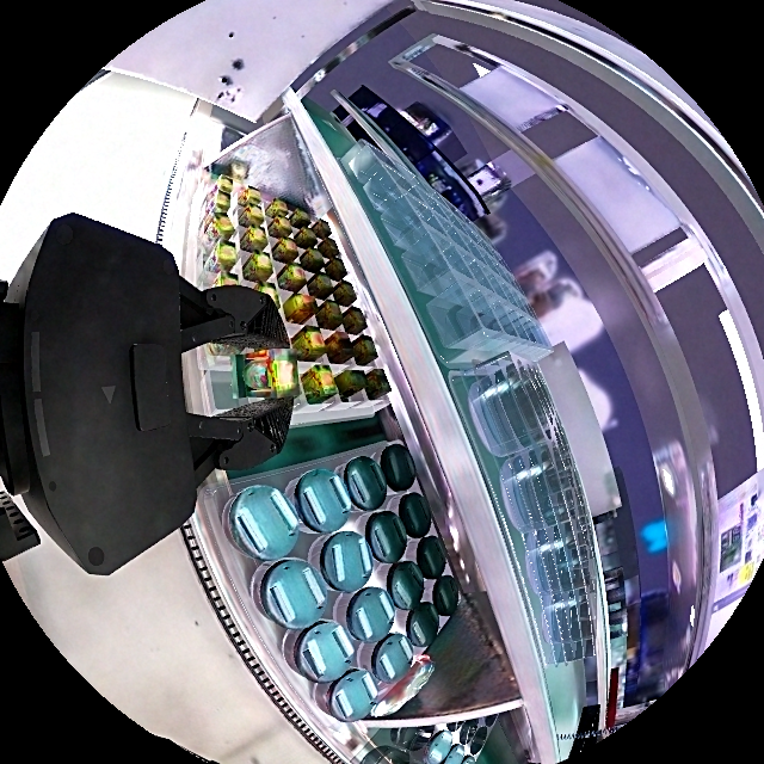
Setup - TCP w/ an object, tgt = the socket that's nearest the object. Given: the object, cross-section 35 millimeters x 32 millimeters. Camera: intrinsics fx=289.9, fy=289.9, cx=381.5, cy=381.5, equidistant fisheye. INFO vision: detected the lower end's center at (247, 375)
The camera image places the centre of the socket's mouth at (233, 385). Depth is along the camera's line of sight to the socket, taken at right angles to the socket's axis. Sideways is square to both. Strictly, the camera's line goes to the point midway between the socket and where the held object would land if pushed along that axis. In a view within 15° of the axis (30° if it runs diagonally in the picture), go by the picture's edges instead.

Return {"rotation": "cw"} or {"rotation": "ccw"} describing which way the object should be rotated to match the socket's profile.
{"rotation": "cw"}

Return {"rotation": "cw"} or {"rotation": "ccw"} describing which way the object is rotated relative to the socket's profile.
{"rotation": "ccw"}

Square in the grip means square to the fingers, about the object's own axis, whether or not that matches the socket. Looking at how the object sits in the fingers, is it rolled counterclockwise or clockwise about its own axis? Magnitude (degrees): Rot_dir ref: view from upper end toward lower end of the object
0°

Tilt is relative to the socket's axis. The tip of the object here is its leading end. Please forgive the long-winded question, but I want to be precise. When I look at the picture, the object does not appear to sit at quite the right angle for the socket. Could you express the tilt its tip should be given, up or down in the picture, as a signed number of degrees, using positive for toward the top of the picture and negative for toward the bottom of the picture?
-20°

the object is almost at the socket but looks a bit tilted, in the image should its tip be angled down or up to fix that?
its tip should be angled down.

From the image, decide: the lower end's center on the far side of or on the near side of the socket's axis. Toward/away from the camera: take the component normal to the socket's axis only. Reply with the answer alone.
Far side
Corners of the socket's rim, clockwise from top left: (208, 363), (249, 365), (258, 407), (215, 409)
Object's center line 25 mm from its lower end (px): (264, 373)
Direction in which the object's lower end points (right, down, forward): [-0.84, 0.02, 0.53]
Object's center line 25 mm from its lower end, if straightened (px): (261, 360)
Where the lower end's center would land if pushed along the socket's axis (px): (237, 385)
